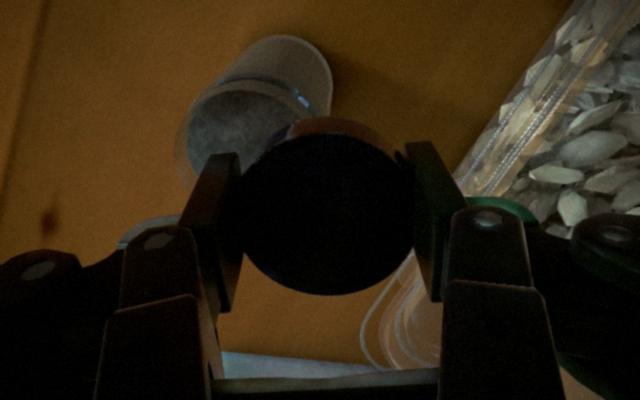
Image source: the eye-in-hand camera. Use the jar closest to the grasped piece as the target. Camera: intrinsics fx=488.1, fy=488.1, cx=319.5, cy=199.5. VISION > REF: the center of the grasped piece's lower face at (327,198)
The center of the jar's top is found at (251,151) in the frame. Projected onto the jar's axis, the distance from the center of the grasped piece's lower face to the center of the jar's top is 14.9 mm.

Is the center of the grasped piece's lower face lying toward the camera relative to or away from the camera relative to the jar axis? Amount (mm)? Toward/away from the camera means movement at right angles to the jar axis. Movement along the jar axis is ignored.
Away, 1 mm
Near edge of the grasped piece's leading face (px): (352,119)
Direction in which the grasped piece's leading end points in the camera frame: [0.05, -0.47, 0.88]
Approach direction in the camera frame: [0.05, -0.44, 0.89]
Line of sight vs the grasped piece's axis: 28 degrees
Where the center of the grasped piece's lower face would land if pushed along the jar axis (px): (328,175)
